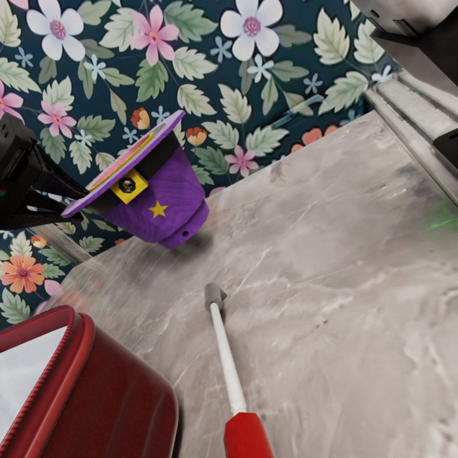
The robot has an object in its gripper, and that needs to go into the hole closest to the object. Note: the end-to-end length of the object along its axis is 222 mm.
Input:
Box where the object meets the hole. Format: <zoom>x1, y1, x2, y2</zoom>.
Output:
<zoom>150, 250, 250, 350</zoom>
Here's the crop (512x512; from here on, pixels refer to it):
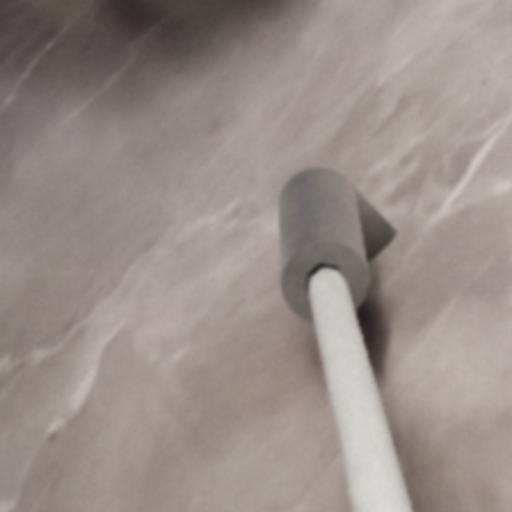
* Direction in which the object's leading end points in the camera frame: [-0.13, -0.04, 0.99]
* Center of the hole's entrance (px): (325, 282)
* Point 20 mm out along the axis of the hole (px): (330, 335)
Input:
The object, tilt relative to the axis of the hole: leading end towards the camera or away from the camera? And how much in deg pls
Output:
Away, 7°
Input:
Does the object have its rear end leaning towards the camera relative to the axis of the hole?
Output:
Yes
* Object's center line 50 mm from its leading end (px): (350, 382)
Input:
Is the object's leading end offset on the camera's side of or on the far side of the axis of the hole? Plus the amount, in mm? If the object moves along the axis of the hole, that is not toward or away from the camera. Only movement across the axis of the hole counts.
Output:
Camera's side, 3 mm
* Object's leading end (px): (323, 273)
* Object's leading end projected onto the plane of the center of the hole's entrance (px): (323, 268)
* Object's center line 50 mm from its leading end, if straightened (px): (338, 424)
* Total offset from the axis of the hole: 3 mm
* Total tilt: 7°
